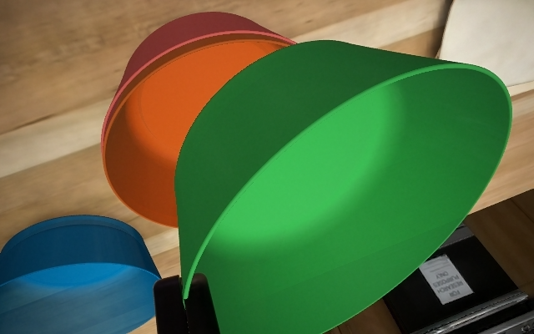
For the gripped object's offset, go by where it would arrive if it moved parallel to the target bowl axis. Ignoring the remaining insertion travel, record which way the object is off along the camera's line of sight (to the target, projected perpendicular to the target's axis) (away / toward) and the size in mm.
Toward, 16.4 mm

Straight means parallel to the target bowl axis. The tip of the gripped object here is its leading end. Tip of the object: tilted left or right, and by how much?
Left by 10°

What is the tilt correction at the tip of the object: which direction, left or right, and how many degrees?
Right, 10°

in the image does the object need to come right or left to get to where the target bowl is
left
